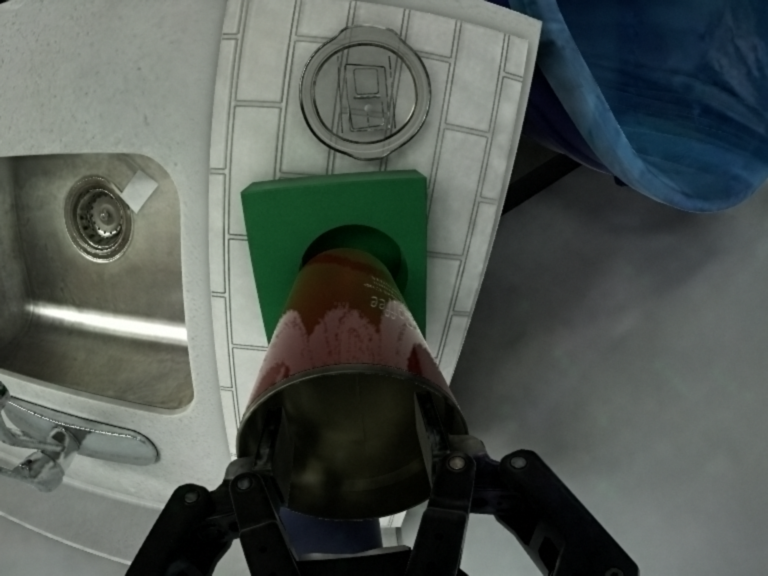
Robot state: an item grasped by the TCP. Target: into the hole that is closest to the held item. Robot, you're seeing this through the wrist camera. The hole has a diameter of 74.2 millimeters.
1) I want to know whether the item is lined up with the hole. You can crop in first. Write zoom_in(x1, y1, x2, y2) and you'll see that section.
zoom_in(140, 216, 500, 576)
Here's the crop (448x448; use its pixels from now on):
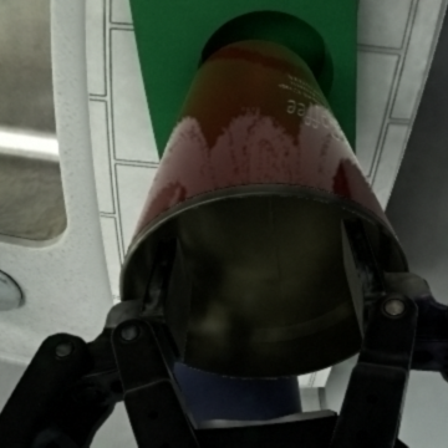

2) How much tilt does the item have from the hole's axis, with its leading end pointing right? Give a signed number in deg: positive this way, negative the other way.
0

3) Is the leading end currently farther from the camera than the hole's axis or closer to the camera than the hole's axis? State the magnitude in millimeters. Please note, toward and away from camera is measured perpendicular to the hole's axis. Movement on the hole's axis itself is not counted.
farther, 11 mm

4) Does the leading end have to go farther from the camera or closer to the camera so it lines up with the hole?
closer

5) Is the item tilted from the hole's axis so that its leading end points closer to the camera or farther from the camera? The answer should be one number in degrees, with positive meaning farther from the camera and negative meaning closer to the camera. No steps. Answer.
+1

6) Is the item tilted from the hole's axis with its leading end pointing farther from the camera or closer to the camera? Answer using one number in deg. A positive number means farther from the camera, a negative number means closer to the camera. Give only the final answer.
+1
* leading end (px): (254,99)
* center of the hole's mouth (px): (265,76)
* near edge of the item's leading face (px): (249,39)
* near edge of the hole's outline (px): (261,10)
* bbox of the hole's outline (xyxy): [197, 10, 333, 135]
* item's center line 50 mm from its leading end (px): (256,147)
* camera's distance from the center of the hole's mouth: 25.7 cm
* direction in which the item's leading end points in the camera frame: [-0.11, -0.41, 0.90]
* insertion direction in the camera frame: [-0.12, -0.43, 0.90]
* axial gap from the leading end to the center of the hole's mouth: 3 mm
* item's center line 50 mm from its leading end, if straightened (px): (257,148)
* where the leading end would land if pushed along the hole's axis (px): (254,96)
